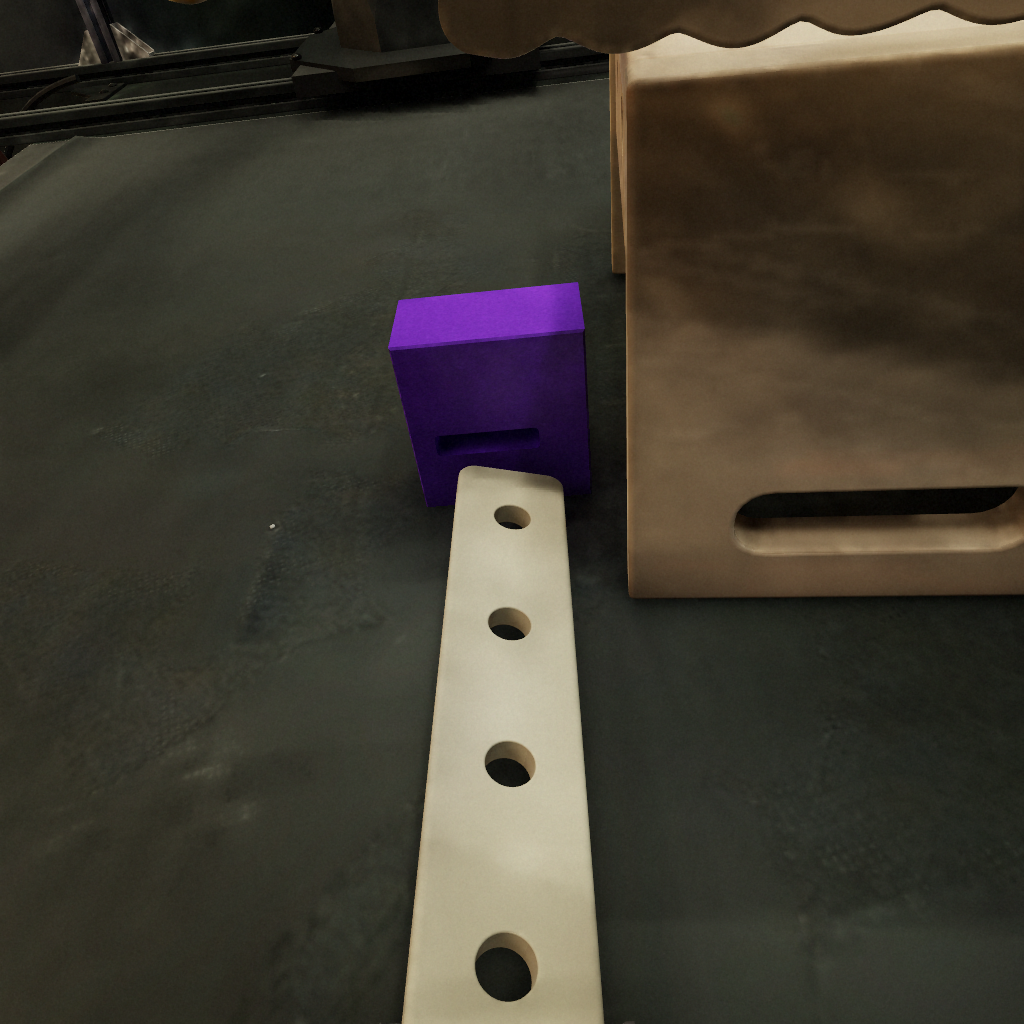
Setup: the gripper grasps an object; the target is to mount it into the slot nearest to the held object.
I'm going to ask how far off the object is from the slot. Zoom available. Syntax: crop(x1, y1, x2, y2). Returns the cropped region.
crop(300, 360, 780, 840)
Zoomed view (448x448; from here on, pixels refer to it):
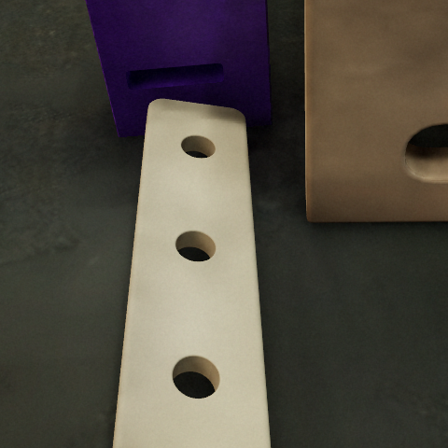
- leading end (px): (195, 109)
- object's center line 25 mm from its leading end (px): (194, 162)
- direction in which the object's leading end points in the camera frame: [0.01, -0.64, 0.77]
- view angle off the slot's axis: 37 degrees
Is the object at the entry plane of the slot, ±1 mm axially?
no
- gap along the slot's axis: 12 mm
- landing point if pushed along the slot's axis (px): (195, 85)
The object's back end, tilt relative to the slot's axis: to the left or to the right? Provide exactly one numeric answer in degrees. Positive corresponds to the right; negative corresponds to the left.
-1
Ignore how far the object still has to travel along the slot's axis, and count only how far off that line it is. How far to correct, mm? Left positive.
7 mm
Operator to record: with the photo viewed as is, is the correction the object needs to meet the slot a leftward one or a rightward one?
Leftward
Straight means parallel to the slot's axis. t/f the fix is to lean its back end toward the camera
false
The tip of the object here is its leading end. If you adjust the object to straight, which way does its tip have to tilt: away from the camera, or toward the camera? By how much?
Toward the camera, 3 degrees
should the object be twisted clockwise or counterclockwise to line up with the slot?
counterclockwise
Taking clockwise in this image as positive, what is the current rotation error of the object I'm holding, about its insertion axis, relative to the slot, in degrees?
+15°
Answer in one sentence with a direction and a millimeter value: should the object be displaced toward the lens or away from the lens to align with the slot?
It should be displaced 3 mm toward the lens.
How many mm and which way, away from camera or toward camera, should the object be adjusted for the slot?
3 mm toward the camera.
